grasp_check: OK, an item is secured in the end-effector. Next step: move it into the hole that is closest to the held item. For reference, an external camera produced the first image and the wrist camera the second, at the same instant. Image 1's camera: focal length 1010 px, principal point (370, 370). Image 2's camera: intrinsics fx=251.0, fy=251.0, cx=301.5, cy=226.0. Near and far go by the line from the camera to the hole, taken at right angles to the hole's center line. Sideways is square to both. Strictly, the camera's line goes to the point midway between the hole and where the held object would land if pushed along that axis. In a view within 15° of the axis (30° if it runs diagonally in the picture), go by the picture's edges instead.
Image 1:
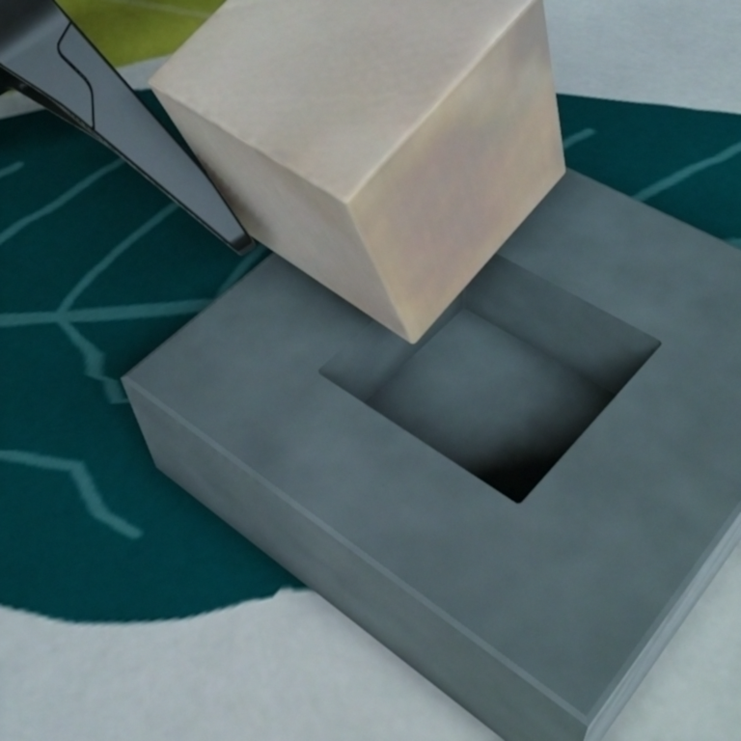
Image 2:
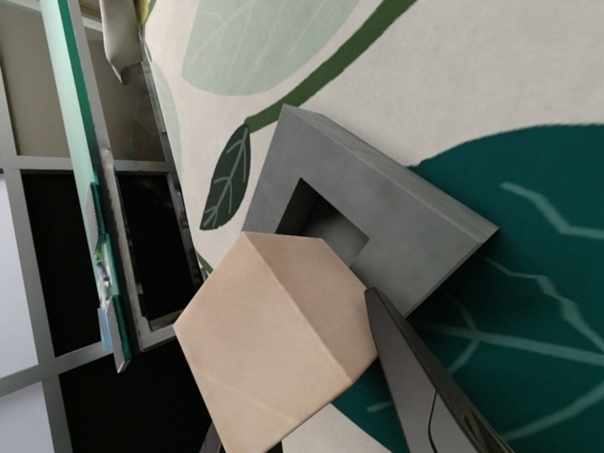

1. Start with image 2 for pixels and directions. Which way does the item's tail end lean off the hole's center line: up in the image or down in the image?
Up

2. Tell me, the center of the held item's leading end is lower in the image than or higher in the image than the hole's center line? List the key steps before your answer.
Leading end at (322, 313), hole at (310, 241)
Gap along the axis ≈ 15.4 mm
Pushed straight in, it lands at (341, 301)
Its miss has a component of 67.4 px down in the image
Scale that way ≈ 1.96 px/mm
Offset = 67.4 / 1.96 = 34.4 mm
Answer: Lower

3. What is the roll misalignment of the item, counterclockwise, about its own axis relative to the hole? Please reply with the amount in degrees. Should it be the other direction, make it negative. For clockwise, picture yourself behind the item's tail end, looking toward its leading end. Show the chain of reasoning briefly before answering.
Across its leading end, its midline runs from (291, 272) to (360, 363)
Matched to the hole, that would run from (289, 273) to (362, 361)
So it's rolled about 3° clockwise
Answer: -3

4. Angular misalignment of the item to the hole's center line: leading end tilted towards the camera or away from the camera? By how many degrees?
Away, 15 degrees

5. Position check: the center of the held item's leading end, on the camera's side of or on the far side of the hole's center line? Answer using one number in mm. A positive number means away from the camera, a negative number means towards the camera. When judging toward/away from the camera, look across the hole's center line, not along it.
-4.0

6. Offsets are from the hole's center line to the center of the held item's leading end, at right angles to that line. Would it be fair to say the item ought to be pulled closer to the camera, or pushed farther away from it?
pushed

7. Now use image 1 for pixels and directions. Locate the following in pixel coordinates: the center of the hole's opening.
(489, 357)

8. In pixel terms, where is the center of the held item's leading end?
(401, 204)

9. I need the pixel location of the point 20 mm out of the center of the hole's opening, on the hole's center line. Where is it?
(494, 290)

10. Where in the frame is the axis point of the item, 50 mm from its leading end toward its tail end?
(335, 36)

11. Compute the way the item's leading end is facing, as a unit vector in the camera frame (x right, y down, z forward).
[0.25, 0.42, 0.87]

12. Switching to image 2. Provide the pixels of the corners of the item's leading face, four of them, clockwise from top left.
(321, 236), (402, 327), (323, 394), (264, 303)

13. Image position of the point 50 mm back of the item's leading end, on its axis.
(240, 349)

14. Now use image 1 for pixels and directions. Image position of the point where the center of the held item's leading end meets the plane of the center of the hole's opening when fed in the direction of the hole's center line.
(403, 255)
